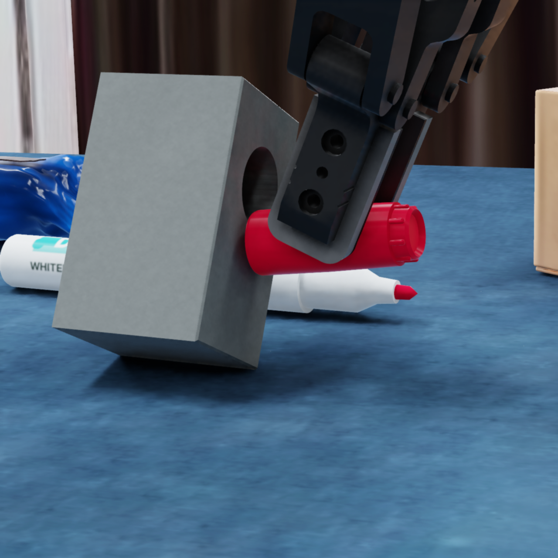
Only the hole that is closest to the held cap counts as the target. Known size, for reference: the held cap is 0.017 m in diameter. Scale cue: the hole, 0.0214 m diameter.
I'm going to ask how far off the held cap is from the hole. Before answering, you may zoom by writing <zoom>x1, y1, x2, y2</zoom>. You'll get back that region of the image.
<zoom>180, 100, 480, 400</zoom>
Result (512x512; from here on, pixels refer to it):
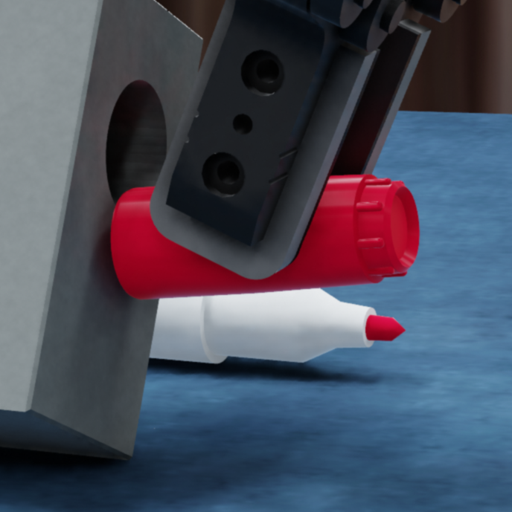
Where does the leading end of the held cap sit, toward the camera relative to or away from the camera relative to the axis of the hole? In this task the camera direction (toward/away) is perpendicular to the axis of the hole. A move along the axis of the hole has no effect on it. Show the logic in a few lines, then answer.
Leading end at (134, 244), hole at (136, 149)
Gap along the axis ≈ 3.1 mm
Pushed straight in, it lands at (116, 242)
Its miss has a component of 14.6 px toward the camera
Scale that way ≈ 2.85 px/mm
Offset = 14.6 / 2.85 = 5.1 mm
So: toward
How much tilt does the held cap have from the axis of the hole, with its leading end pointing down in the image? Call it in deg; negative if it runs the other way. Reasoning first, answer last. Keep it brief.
Leading end at (134, 244)
30 mm back along its center line: (317, 232)
If it were straight, that would be at (317, 257)
The difference has a component of 25.0 px up in the image
At about 6.78 px/mm, that's 25.0 / 6.78 = 3.7 mm
Its tail end leans asin(3.7 / 30) = 7° that way, so its leading end points down in the image
So: +7
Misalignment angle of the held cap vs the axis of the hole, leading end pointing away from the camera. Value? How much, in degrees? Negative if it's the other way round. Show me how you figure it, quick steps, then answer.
Leading end at (134, 244)
30 mm back along its center line: (317, 232)
If it were straight, that would be at (317, 257)
The difference has a component of 0.1 px toward the camera
At about 2.57 px/mm, that's 0.1 / 2.57 = 0.0 mm
Its tail end leans asin(0.0 / 30) = 0° that way
So: 0
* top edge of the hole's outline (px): (141, 79)
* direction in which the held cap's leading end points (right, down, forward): [-0.91, 0.05, 0.42]
